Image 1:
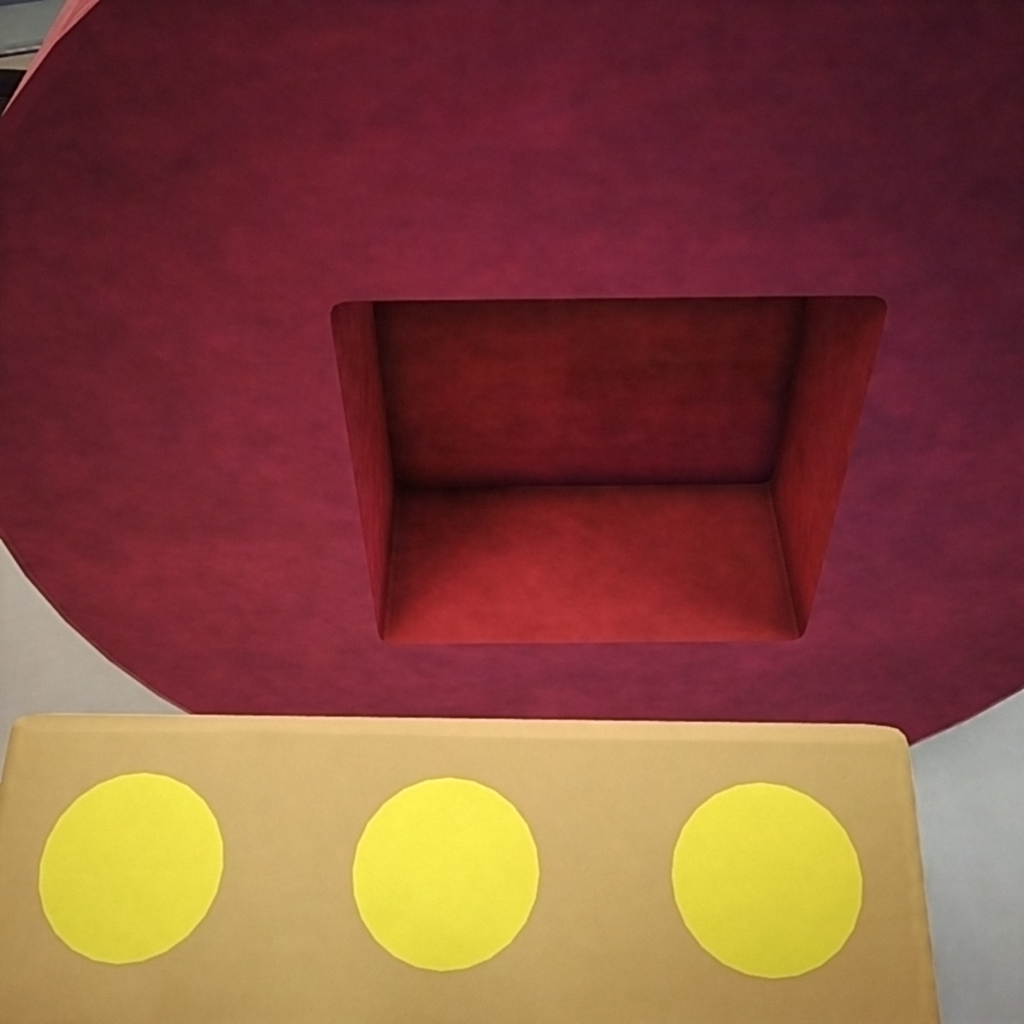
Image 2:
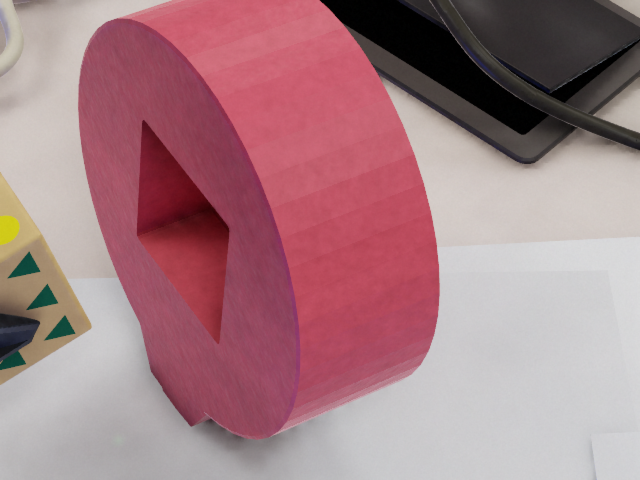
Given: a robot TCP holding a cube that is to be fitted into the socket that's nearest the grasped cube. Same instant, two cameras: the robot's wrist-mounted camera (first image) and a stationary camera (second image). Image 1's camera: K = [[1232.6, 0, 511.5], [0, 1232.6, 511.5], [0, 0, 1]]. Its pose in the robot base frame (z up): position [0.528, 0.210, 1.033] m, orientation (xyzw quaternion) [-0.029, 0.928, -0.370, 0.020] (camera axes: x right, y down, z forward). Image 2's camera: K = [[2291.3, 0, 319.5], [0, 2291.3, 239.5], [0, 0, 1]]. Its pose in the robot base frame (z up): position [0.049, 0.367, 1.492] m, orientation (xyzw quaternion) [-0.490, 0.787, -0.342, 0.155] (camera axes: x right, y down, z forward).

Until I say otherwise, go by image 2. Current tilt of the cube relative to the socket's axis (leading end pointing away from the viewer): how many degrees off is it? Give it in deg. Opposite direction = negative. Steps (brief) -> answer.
If it were straight, the cube would be seen about 72° from end-on
It's seen about 88° from end-on
Its rear end leans 88 - 72 = 16° away from the viewer, so its leading end points toward the viewer
Answer: -16

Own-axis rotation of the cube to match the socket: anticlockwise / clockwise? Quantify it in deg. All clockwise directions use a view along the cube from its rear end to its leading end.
Clockwise, 1°

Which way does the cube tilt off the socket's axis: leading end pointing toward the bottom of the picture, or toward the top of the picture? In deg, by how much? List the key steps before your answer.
Leading end at [31, 225]
10 mm back along its center line: [5, 241]
If it were straight, that would be at [4, 235]
The difference has a component of 5.9 px toward the bottom of the picture
At about 3.03 px/mm, that's 5.9 / 3.03 = 1.9 mm
Its rear end leans asin(1.9 / 10) = 11° that way, so its leading end points toward the top of the picture
Answer: Up, 11°

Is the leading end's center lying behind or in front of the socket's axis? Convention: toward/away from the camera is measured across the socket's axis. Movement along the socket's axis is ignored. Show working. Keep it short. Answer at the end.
Image 2: leading end at [31, 225], socket at [180, 232]
Image 1: leading end at [479, 798], socket at [598, 494]
Let g be the gap along the axis, d the offset away from image 2's camera, and s the offset downward in image 2
s ≈ -19.7 mm
In image 2 it looks 45.5 mm out along the axis: 0.93 g + 0.37 d + 0.01 s = 45.5
In image 1 it looks -11.7 mm across the axis (right is positive): -0.7 d + 0.71 s = -11.7
Solving: g = 50.4 mm, d = -3.3 mm
Answer: In front

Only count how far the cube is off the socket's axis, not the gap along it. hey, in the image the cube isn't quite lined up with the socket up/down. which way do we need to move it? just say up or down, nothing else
down
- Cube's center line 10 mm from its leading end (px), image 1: [474, 923]
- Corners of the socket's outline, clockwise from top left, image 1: [327, 301], [891, 295], [803, 640], [379, 644]
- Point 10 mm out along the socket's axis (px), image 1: [602, 556]
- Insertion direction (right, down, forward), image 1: [0.00, -0.73, 0.69]
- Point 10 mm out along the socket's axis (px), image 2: [155, 242]
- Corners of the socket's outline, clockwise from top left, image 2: [142, 117], [229, 228], [219, 346], [136, 236]
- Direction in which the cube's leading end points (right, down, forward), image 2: [0.84, -0.52, 0.14]
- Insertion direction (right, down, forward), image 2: [0.84, -0.33, 0.42]
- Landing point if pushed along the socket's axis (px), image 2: [164, 177]
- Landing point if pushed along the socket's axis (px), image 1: [488, 401]

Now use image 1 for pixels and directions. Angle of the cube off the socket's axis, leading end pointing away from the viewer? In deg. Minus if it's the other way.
-20
